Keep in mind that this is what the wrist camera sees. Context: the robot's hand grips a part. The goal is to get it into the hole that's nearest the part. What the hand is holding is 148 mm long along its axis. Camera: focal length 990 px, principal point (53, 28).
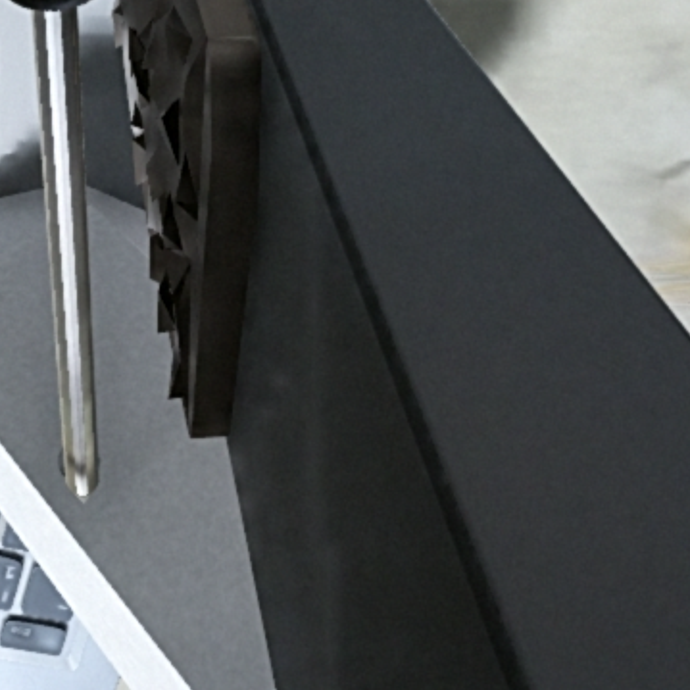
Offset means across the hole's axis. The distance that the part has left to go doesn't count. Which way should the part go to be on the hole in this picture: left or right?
left
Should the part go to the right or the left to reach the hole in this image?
The left
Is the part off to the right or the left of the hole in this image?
The right
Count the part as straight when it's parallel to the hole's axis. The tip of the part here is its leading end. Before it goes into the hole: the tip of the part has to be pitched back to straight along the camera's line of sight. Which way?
Away from the lens
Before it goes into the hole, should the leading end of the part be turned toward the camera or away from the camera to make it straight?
away
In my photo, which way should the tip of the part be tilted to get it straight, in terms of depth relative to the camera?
Away from the camera
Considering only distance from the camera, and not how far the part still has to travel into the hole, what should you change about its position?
Move it farther from the camera
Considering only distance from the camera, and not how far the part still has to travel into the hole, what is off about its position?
It is too close to the camera
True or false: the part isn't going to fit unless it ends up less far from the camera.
False
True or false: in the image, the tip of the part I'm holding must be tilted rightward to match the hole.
False
